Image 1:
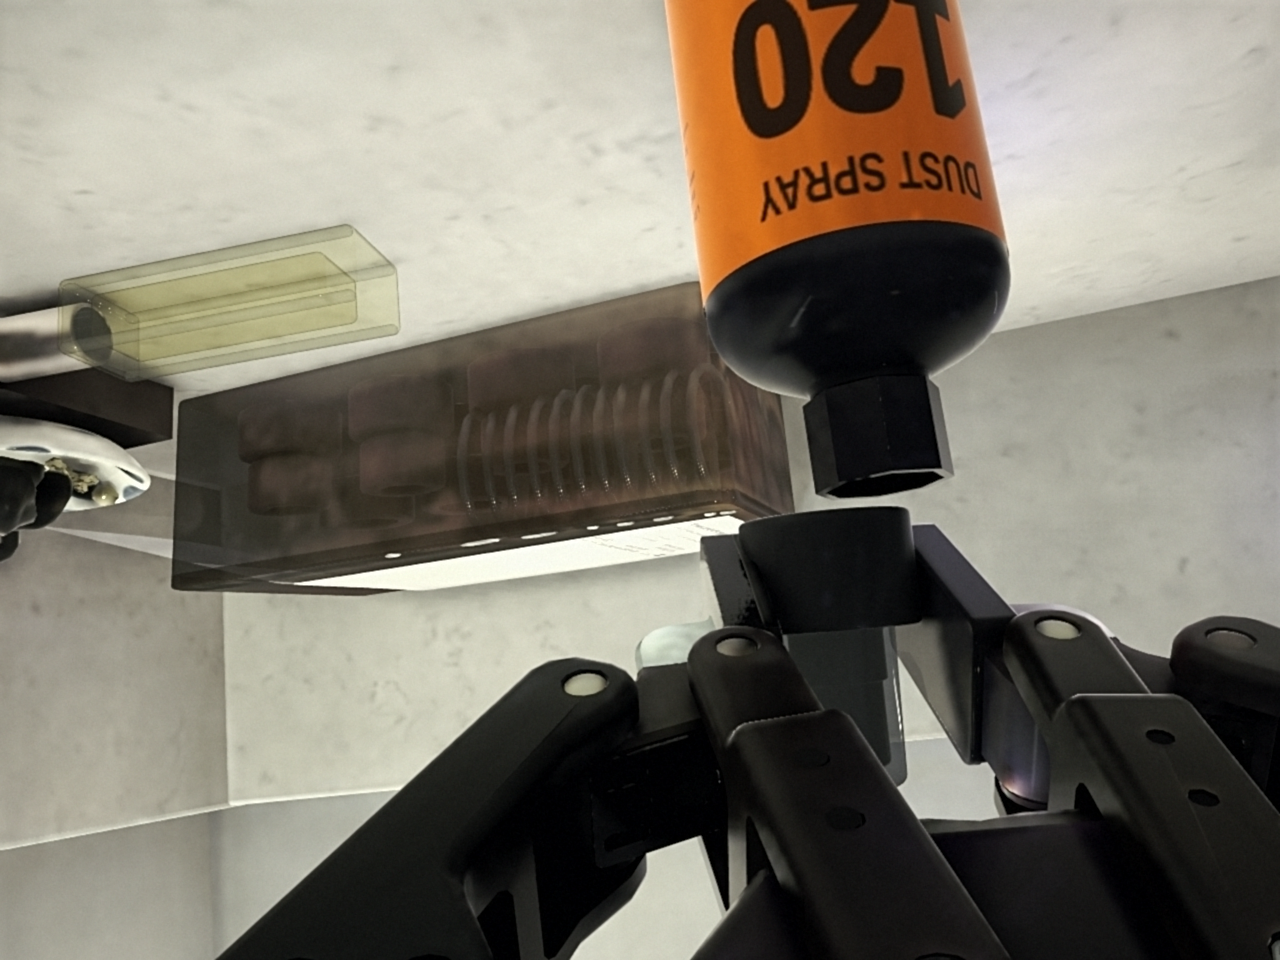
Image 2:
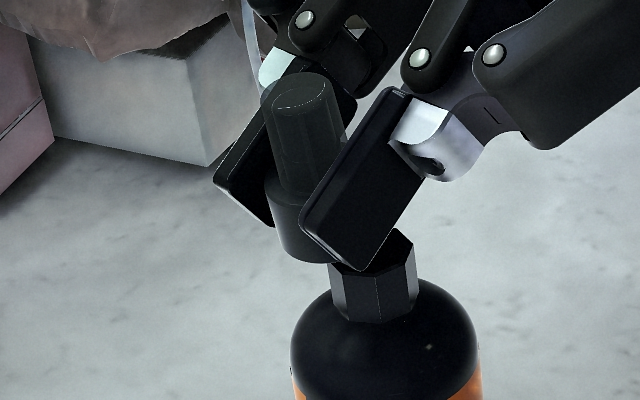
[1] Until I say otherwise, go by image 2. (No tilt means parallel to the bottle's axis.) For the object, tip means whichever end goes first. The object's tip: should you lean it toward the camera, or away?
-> toward

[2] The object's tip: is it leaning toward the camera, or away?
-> away

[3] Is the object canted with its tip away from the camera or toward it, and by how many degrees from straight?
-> Tip away from the camera, 2°

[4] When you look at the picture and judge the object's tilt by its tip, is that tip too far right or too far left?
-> The tip is too far right.

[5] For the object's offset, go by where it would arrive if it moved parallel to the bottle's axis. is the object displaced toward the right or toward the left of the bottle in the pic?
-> toward the left

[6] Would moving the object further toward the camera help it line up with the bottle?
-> Yes

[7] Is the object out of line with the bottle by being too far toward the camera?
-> No
